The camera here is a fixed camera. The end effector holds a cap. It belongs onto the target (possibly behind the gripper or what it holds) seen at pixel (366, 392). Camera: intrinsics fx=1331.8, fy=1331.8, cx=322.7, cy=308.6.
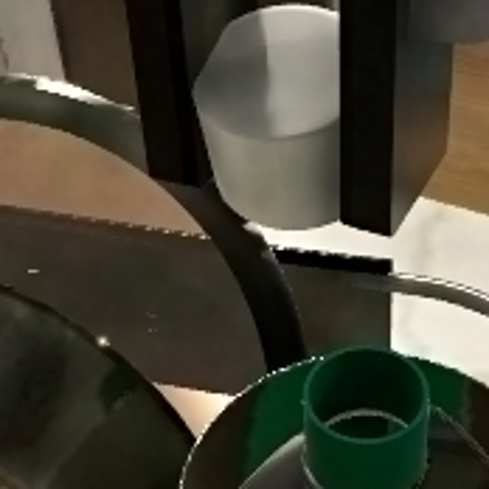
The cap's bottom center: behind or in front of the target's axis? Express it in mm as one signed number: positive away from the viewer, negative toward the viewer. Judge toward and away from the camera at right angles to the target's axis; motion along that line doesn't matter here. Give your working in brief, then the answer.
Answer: Bottom at [300, 161], target at [366, 392]
Gap along the axis ≈ 46.5 mm
Pushed straight on, it lands at [311, 383]
Its miss has a component of 10.6 px away from the viewer
Scale that way ≈ 4.84 px/mm
Offset = 10.6 / 4.84 = 2.2 mm
Final answer: 2.2
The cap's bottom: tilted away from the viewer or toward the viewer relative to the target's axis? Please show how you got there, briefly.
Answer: Bottom at [300, 161]
10 mm back along its center line: [291, 112]
If it were straight, that would be at [297, 102]
The difference has a component of 8.5 px toward the viewer
At about 4.87 px/mm, that's 8.5 / 4.87 = 1.7 mm
Its tail end leans asin(1.7 / 10) = 10° that way, so its bottom points away from the viewer
Final answer: away
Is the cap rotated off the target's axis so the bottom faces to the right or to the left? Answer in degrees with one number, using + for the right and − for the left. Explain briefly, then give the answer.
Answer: Bottom at [300, 161]
10 mm back along its center line: [291, 112]
If it were straight, that would be at [297, 102]
The difference has a component of 6.5 px to the left
At about 7.78 px/mm, that's 6.5 / 7.78 = 0.8 mm
Its tail end leans asin(0.8 / 10) = 5° that way, so its bottom points to the right
Final answer: 5
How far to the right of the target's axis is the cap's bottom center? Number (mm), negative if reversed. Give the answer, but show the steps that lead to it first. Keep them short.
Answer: Bottom at [300, 161], target at [366, 392]
Gap along the axis ≈ 46.5 mm
Pushed straight on, it lands at [311, 383]
Its miss has a component of 54.7 px to the left
Scale that way ≈ 6.28 px/mm
Offset = 54.7 / 6.28 = 8.7 mm
Final answer: -8.7
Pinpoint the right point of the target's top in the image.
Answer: [430, 391]
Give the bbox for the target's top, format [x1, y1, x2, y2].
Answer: [302, 345, 429, 443]
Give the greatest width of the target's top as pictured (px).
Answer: 127 px
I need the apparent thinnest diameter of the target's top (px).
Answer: 98 px
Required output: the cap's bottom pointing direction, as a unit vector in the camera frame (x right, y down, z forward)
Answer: [0.11, 0.54, 0.83]
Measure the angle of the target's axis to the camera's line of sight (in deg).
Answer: 40°
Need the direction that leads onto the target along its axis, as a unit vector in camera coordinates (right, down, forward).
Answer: [0.02, 0.68, 0.73]
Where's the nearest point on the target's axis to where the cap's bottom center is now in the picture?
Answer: [365, 170]
